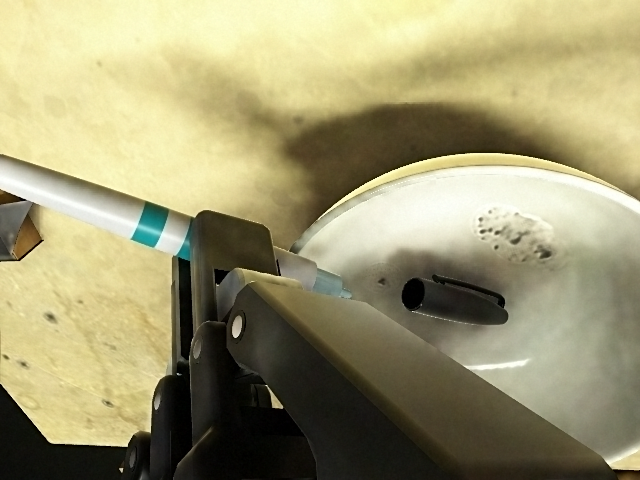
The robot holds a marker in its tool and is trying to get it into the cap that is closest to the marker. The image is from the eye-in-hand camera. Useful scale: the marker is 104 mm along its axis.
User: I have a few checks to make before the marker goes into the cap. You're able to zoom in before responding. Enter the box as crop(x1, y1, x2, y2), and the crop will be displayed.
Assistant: crop(230, 140, 480, 390)
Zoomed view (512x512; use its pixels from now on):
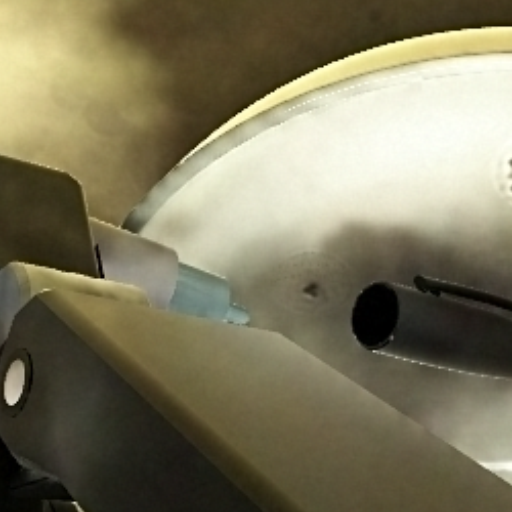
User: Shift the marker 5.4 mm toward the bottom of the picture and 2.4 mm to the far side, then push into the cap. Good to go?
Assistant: No. That move goes the wrong way. Tilt the marker's tail end 5 deg toward the bottom of the picture and 6 deg to the near side, pivoting on its leading end. Move the marker 5.4 mm toward the top of the picture and 2.4 mm to the far side. Then push it straight in.
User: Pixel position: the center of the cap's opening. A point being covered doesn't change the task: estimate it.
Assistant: [374, 314]
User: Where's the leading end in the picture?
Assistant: [248, 318]
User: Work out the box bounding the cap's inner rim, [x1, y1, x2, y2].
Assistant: [353, 284, 397, 345]
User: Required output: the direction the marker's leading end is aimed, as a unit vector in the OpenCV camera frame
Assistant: [0.85, 0.33, 0.41]
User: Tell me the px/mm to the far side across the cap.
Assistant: 4.0
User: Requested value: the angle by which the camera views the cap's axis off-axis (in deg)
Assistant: 47 deg
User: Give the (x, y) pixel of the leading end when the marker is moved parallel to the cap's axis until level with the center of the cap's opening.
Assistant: [377, 348]
